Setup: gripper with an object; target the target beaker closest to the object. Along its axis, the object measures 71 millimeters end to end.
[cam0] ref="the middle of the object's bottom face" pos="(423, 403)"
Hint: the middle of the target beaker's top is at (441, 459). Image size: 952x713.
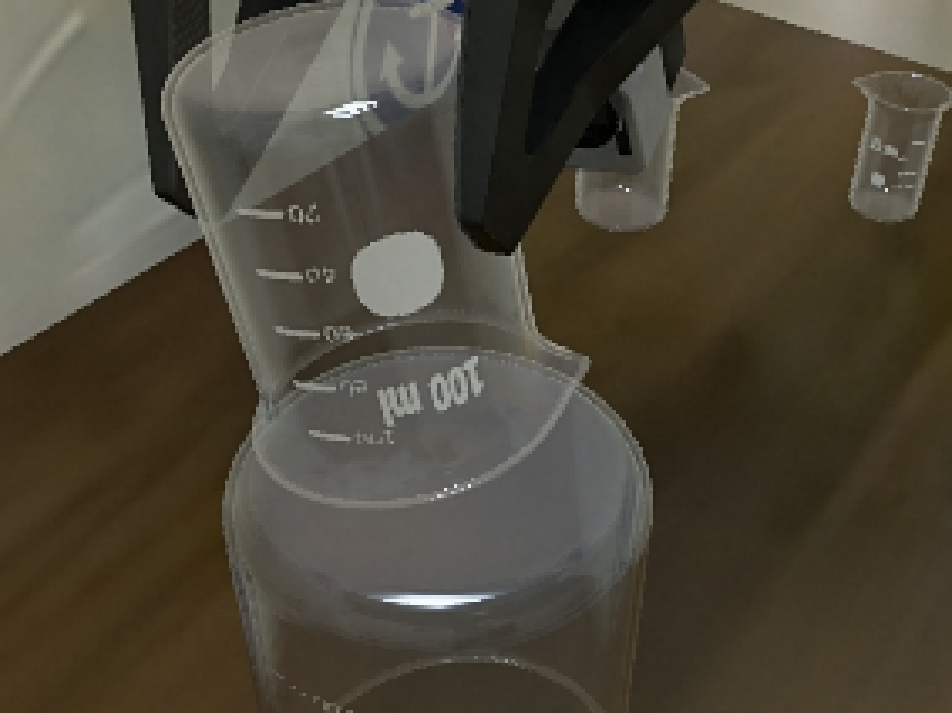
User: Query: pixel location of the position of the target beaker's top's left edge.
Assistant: (244, 467)

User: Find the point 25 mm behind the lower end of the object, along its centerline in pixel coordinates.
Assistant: (396, 292)

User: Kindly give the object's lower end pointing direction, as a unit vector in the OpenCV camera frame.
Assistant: [0.09, 0.78, 0.62]

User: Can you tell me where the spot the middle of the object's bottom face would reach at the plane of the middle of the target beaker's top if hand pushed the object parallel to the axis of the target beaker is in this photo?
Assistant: (426, 471)

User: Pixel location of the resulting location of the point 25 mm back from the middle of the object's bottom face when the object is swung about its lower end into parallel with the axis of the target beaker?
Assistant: (419, 295)

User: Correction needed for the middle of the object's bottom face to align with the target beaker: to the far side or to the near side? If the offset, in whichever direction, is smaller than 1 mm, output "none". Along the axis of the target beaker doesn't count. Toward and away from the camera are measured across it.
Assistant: Far side

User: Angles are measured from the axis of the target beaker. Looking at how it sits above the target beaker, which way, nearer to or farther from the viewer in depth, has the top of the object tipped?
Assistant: Away from the viewer

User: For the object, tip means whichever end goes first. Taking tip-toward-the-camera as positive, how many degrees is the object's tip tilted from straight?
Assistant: 4 degrees

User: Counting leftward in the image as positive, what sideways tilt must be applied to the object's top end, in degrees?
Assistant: -9°
